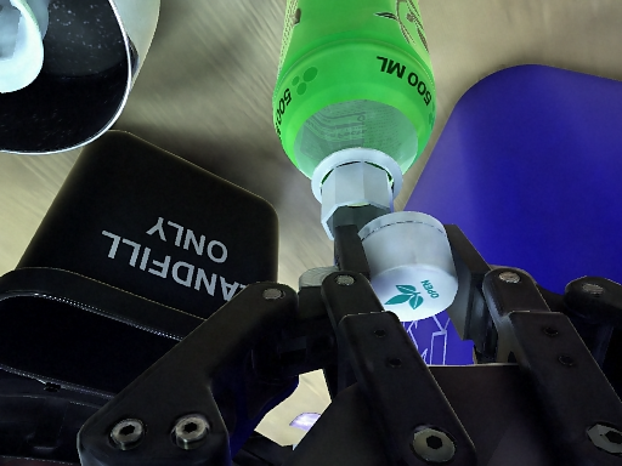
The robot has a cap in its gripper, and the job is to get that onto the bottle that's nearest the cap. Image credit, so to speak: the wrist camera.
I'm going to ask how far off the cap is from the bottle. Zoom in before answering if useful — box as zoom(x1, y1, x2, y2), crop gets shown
zoom(270, 130, 520, 380)
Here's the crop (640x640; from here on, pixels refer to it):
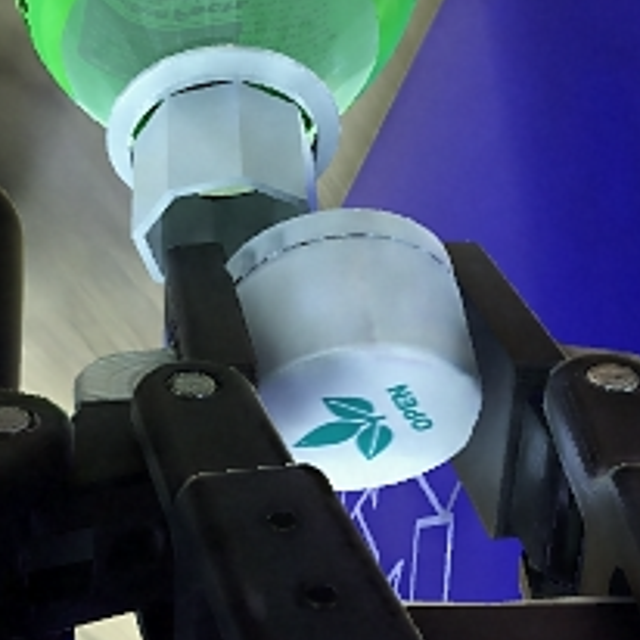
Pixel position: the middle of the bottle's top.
(227, 242)
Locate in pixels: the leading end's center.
(330, 288)
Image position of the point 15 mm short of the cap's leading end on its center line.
(349, 385)
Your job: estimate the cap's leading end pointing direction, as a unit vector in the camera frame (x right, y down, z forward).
[-0.03, -0.75, 0.66]
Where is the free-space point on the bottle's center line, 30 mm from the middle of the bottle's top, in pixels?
(235, 441)
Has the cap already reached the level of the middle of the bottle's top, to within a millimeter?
No
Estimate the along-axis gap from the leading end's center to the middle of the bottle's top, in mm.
7 mm
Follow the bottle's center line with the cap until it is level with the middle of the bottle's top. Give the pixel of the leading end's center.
(326, 247)
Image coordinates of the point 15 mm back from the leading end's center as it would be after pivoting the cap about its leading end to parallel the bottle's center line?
(341, 387)
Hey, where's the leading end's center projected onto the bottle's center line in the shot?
(228, 282)
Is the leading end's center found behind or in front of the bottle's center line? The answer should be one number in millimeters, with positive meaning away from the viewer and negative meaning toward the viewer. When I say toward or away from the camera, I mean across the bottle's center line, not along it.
+3
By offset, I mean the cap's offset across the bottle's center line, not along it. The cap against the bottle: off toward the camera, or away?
away
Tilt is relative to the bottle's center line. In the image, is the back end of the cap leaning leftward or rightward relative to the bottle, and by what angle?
Rightward, 3.4°
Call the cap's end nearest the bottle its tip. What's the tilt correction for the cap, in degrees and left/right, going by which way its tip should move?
3.4° right
